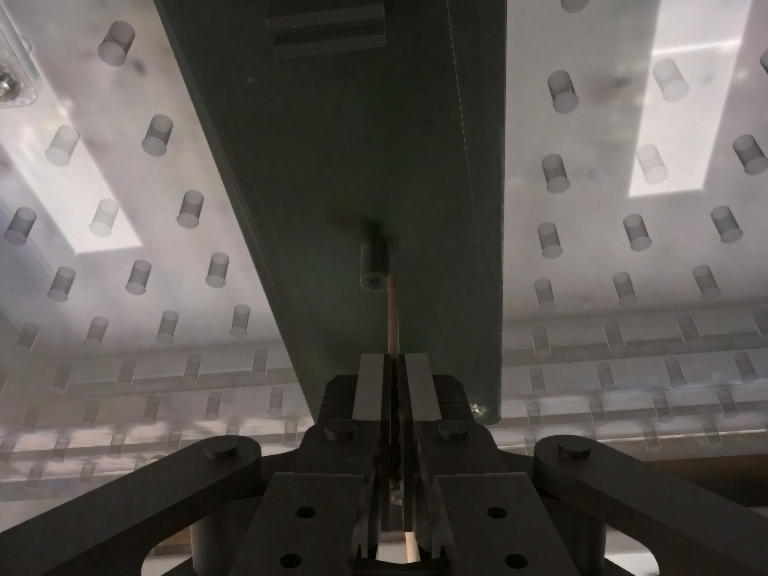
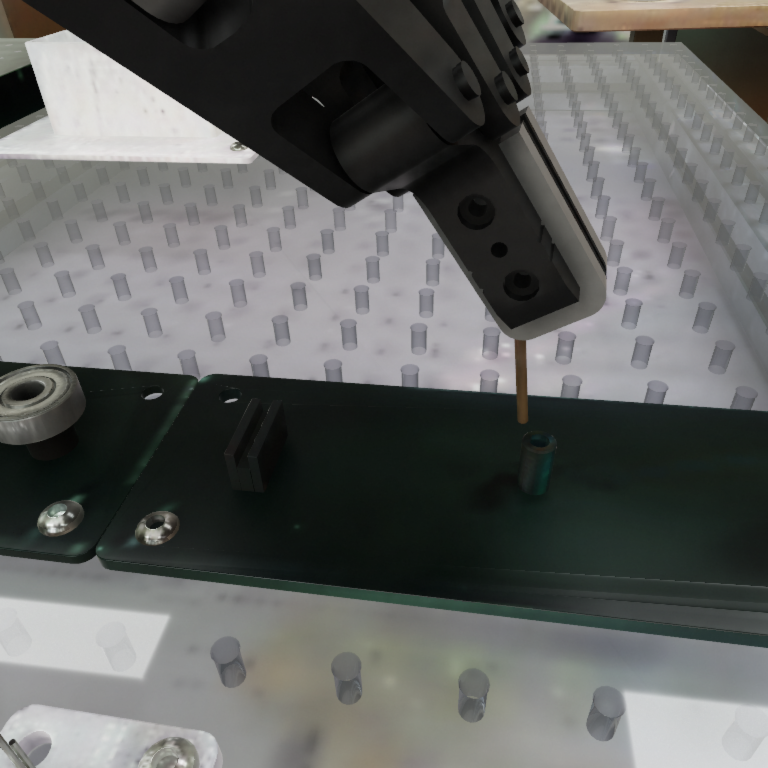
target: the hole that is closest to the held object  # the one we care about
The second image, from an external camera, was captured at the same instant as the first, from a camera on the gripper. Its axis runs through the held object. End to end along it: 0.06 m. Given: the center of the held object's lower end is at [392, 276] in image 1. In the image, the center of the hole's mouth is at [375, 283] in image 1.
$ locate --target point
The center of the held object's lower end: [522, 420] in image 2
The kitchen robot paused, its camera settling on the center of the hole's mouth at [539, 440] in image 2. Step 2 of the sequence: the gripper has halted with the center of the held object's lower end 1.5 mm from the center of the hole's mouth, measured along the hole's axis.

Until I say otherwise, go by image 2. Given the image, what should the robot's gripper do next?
Tilt the held object's back end 7 degrees right, pivoting on its leading end. Shift the held object 4.4 mm right and 4.4 mm to the near side. Then guide it straight in.
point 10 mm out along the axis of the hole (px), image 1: [375, 313]
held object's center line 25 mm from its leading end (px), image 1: [393, 347]
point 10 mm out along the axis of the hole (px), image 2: [544, 407]
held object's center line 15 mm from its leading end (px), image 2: [521, 369]
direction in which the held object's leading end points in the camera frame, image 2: [0.15, 0.80, 0.58]
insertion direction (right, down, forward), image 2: [0.03, 0.80, 0.60]
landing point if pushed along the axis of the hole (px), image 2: [522, 425]
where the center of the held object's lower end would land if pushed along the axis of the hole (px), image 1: [392, 272]
